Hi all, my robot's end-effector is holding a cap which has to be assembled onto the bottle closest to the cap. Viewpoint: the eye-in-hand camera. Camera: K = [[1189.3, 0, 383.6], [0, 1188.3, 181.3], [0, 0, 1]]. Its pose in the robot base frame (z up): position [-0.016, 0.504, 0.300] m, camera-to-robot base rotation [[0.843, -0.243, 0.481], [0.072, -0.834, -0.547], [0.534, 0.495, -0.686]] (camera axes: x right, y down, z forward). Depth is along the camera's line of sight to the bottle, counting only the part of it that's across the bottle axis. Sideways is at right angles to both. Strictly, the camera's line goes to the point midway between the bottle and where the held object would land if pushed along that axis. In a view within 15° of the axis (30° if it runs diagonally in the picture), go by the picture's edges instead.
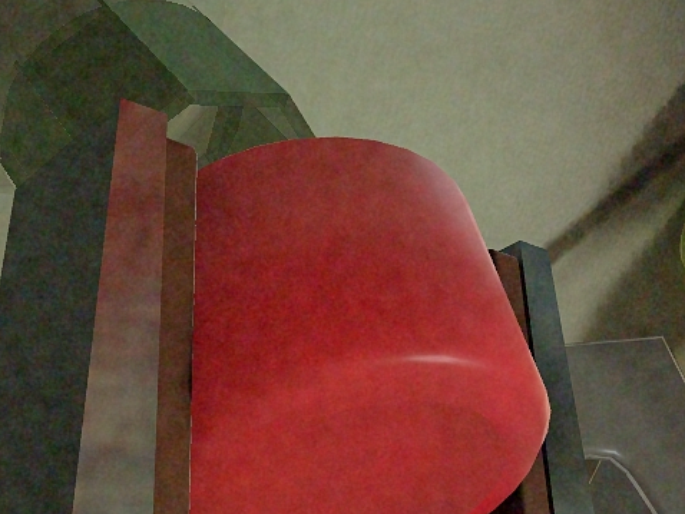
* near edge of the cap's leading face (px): [198, 153]
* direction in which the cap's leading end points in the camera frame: [-0.26, -0.71, 0.65]
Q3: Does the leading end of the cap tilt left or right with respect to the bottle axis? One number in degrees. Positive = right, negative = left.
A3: +20
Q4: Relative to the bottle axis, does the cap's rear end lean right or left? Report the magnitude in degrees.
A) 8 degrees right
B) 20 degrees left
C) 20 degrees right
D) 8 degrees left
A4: B
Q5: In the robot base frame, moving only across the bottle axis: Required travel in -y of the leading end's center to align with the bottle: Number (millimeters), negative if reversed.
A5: +1
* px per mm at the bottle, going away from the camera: 8.3
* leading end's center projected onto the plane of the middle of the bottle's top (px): [233, 194]
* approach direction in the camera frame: [-0.53, -0.49, 0.69]
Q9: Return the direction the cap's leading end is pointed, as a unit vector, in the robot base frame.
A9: [0.27, 0.22, -0.94]
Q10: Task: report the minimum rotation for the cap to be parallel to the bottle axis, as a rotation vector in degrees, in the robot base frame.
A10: [-13, 16, 0]
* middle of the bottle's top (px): [206, 212]
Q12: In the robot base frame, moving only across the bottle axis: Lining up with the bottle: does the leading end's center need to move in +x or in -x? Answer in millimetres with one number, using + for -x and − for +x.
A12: +3
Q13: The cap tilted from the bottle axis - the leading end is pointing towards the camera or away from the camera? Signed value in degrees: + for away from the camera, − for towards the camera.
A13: -2
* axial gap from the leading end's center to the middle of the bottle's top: 10 mm
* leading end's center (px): [287, 255]
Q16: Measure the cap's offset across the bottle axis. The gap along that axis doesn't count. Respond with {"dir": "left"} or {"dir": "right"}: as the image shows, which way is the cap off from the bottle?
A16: {"dir": "right"}
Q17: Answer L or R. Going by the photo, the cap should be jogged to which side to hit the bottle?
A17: L
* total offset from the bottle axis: 3 mm
